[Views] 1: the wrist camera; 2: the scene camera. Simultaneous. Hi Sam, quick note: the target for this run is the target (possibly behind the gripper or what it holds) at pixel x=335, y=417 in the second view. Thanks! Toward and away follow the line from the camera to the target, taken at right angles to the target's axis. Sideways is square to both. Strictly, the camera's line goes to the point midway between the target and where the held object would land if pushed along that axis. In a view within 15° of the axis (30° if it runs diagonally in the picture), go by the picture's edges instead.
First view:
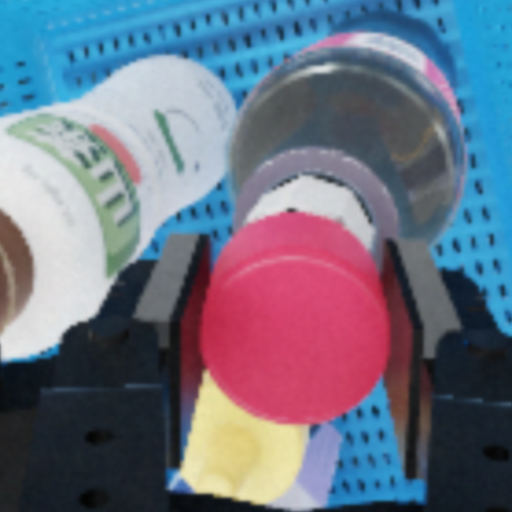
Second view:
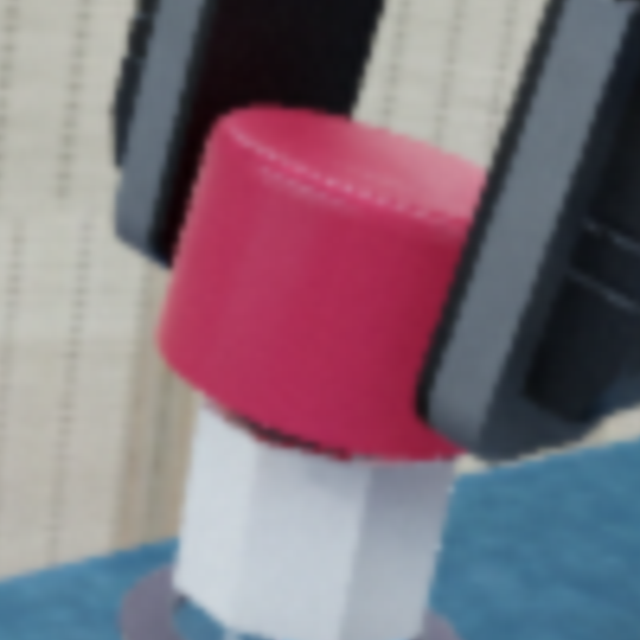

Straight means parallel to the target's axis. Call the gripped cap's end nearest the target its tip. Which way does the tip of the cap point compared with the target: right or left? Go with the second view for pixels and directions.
Left
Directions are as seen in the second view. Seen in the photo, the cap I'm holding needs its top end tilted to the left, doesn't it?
Yes
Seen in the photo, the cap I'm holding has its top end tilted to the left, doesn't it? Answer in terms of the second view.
No
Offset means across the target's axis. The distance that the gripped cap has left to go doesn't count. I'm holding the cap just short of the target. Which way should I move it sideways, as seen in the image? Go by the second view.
Right.
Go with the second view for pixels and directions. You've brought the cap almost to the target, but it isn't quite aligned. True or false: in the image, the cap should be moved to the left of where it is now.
False
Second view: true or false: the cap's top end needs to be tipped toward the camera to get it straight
false
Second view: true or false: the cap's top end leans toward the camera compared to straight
true
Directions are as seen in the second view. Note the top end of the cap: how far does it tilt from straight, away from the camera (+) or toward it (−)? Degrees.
-5.1°
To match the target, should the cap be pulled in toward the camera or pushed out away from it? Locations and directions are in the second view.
Pushed out
